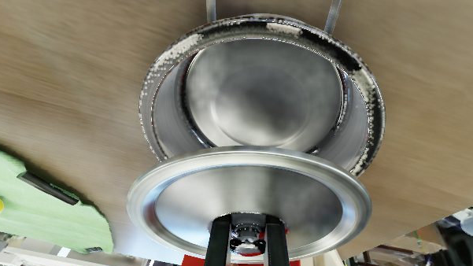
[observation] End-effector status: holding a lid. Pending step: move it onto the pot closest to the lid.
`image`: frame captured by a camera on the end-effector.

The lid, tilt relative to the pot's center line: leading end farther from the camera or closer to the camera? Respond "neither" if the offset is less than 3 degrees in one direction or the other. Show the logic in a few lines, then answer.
If it were straight, the lid would be seen about 65° from end-on
It's seen about 64° from end-on
Its back end leans 65 - 64 = 1° closer to the camera, so its leading end points farther from the camera
So: neither
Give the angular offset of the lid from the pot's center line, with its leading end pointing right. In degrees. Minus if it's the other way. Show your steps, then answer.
Leading end at (248, 222)
10 mm back along its center line: (247, 244)
If it were straight, that would be at (245, 244)
The difference has a component of 2.2 px right
At about 2.38 px/mm, that's 2.2 / 2.38 = 0.9 mm
Its back end leans asin(0.9 / 10) = 5° that way, so its leading end points left
So: -5
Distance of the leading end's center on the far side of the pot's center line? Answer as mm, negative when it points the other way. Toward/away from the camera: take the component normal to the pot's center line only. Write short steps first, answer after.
Leading end at (248, 222), pot at (255, 152)
Gap along the axis ≈ 23.2 mm
Pushed straight on, it lands at (253, 181)
Its miss has a component of 28.3 px farther from the camera
Scale that way ≈ 1.33 px/mm
Offset = 28.3 / 1.33 = 21.3 mm
So: 21.3
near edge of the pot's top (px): (271, 16)
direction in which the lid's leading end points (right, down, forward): [0.02, -0.77, 0.64]
